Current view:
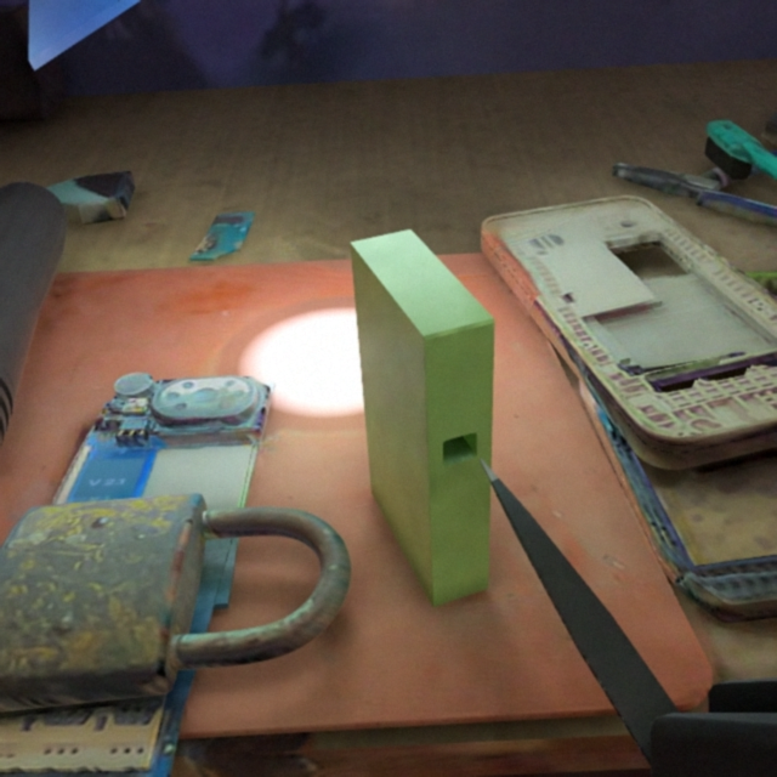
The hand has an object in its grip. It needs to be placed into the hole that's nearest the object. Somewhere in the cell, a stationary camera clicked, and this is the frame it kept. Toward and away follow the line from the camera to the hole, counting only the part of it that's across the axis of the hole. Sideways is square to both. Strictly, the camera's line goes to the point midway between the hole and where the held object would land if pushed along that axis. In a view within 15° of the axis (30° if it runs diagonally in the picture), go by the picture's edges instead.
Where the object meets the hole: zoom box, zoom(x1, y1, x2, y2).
zoom(370, 340, 570, 540)
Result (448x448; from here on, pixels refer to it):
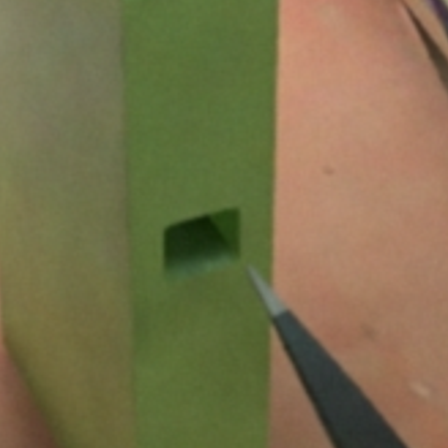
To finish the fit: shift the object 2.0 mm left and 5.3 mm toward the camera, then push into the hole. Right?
No. Roll the object 19 degrees clockwise, as seen from its back end. Then make that move, and guide it straight in.
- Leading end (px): x=251, y=274
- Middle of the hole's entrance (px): x=202, y=245
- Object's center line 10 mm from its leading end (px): x=299, y=348
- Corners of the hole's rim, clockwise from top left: x=163, y=226, x=240, y=205, x=239, y=262, x=164, y=284
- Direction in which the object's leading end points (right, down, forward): [-0.33, -0.56, 0.76]
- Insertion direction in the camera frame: [-0.35, -0.54, 0.77]
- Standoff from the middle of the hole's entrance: 1.4 mm
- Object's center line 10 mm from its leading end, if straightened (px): x=303, y=345
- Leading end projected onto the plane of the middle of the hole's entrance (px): x=244, y=265
